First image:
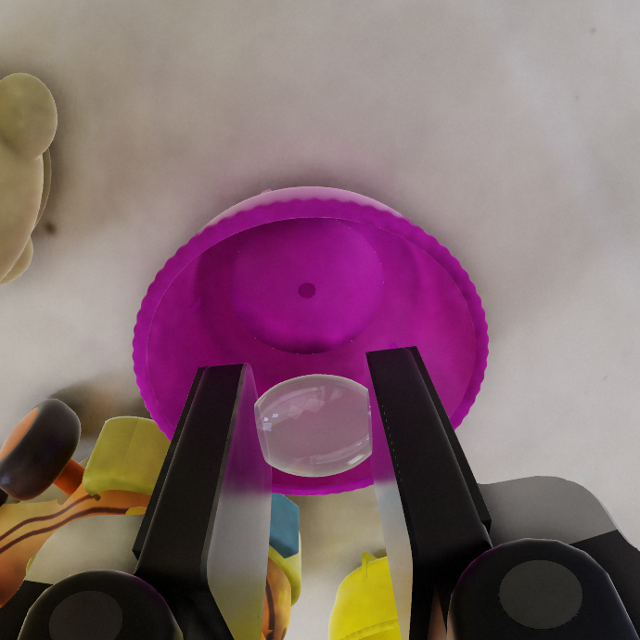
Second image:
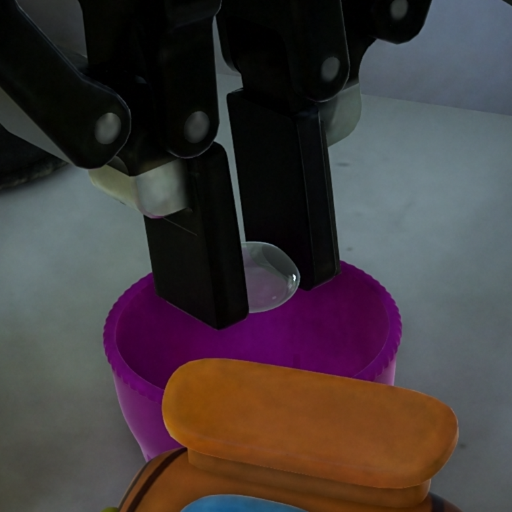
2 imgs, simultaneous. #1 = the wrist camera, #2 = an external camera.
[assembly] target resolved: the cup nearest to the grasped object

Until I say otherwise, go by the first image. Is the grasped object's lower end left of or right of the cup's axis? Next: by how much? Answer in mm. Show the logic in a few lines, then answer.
Leading end at [315, 415], cup at [313, 380]
Gap along the axis ≈ 8.2 mm
Pushed straight in, it lands at [313, 382]
Its miss has a component of 0.3 px right
Scale that way ≈ 6.21 px/mm
Offset = 0.3 / 6.21 = 0.0 mm
So: 0.0 mm
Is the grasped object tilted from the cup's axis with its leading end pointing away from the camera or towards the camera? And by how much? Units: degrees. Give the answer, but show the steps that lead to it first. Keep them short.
If it were straight, the grasped object would be seen about 41° from end-on
It's seen about 46° from end-on
Its back end leans 46 - 41 = 5° away from the camera, so its leading end points towards the camera
So: 5 degrees towards
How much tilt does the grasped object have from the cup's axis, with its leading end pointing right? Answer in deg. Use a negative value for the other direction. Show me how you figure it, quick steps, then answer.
Leading end at [315, 415]
10 mm back along its center line: [318, 467]
If it were straight, that would be at [319, 463]
The difference has a component of 1.5 px left
At about 7.55 px/mm, that's 1.5 / 7.55 = 0.2 mm
Its back end leans asin(0.2 / 10) = 1° that way, so its leading end points right
So: 1
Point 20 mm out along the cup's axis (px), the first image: [319, 471]
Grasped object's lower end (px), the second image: [250, 288]
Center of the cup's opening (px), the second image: [251, 322]
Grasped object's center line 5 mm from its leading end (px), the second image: [250, 267]
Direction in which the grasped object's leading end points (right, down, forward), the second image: [0.04, 0.83, 0.56]
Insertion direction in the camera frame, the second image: [0.07, 0.87, 0.49]
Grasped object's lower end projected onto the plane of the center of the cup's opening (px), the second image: [252, 323]
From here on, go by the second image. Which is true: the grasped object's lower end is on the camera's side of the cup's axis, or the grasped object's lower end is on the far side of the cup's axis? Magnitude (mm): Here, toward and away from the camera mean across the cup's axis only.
0.3 mm to the camera's side
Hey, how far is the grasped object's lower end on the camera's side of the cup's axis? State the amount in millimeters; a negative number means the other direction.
0.3
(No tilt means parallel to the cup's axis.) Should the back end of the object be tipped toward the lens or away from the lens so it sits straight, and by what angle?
Away from the lens, 5°
